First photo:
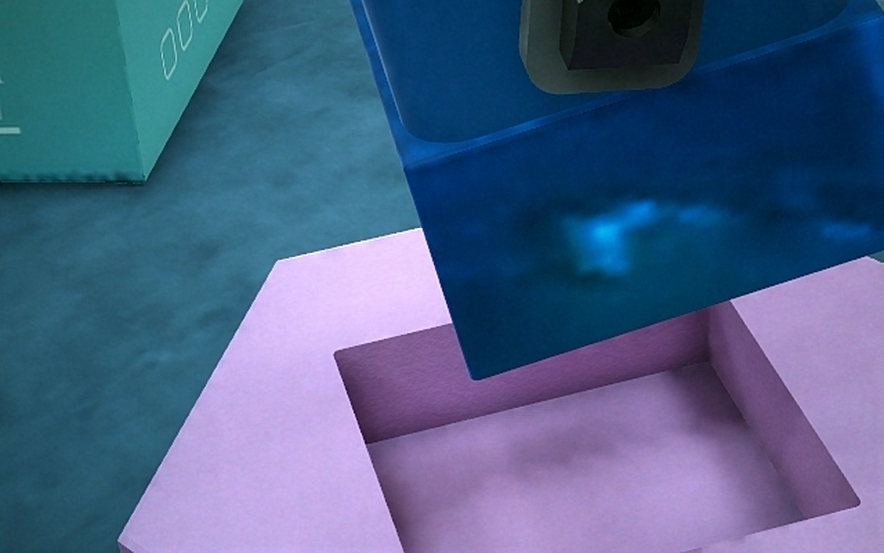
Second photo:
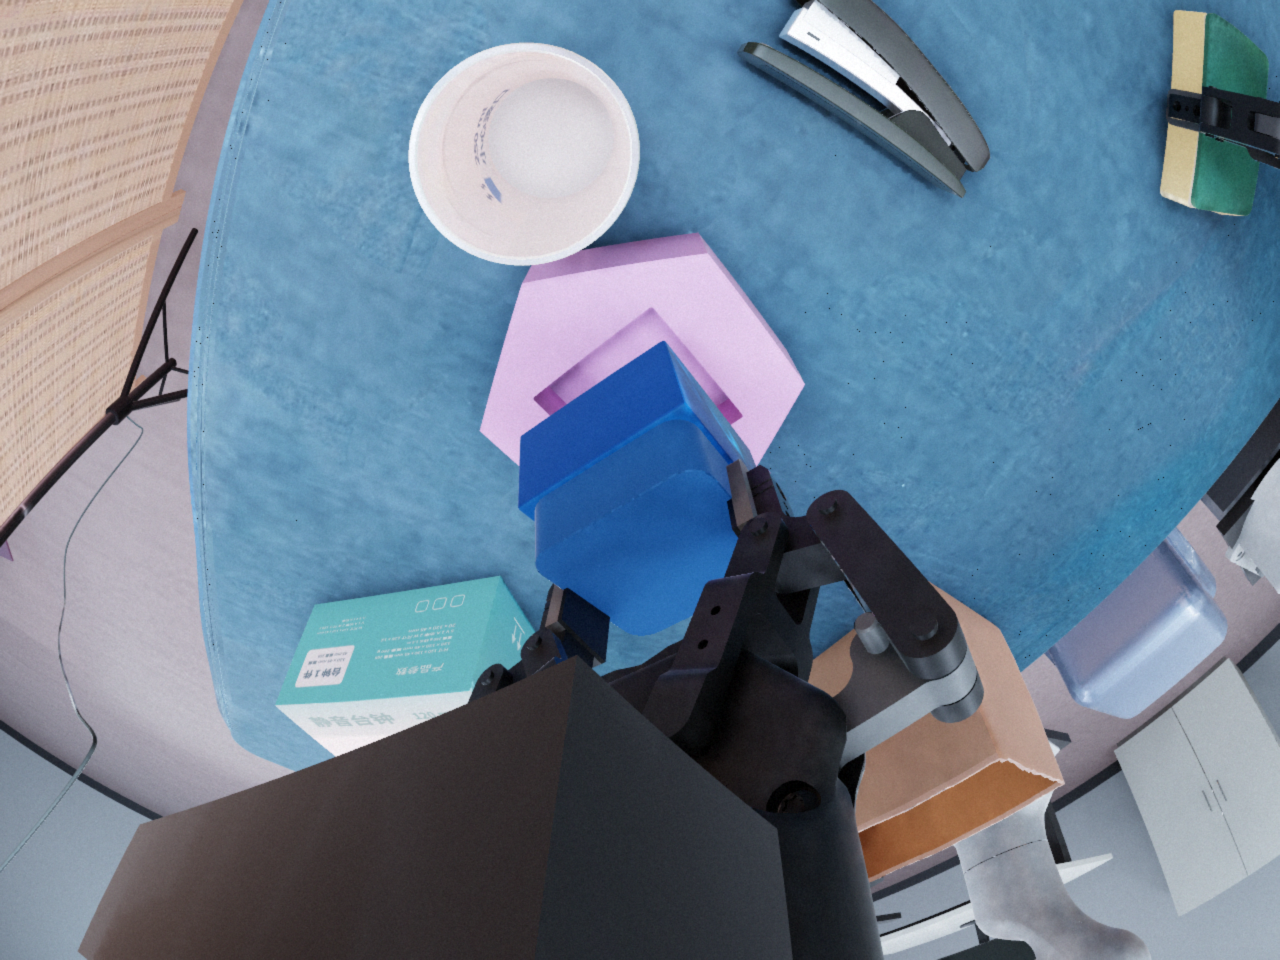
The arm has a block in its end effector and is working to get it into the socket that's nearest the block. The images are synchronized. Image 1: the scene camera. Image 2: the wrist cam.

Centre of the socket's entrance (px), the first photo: (579, 423)
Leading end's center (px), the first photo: (634, 183)
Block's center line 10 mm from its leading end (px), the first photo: (622, 131)
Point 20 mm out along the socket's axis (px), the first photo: (571, 328)
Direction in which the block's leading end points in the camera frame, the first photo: [0.24, 0.75, 0.61]
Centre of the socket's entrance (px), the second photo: (639, 406)
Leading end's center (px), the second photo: (639, 443)
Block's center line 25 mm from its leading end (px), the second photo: (648, 488)
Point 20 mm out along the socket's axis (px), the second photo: (639, 429)
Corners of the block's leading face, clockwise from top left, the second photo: (518, 437), (664, 339), (750, 451), (620, 526)
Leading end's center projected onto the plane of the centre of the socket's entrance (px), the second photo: (638, 383)
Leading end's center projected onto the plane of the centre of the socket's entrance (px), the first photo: (649, 435)

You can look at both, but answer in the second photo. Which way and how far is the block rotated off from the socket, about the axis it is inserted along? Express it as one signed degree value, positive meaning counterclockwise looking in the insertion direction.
-4°

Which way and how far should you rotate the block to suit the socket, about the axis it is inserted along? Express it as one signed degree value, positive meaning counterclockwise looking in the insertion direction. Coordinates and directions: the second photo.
+4°

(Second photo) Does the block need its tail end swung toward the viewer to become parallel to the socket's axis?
Yes

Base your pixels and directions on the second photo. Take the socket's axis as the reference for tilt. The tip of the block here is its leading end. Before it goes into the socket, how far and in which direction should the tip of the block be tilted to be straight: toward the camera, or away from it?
6° away from the camera

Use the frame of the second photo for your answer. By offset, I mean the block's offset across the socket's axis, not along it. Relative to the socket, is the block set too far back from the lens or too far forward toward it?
Too far forward toward the lens, 12.2 mm.

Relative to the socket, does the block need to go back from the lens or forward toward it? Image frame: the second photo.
Back from the lens, 12.2 mm.

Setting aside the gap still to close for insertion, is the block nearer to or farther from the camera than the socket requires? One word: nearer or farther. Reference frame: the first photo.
nearer

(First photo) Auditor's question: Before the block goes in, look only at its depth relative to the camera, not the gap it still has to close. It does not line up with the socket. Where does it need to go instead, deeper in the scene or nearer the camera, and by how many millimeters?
Deeper in the scene, 4.3 mm
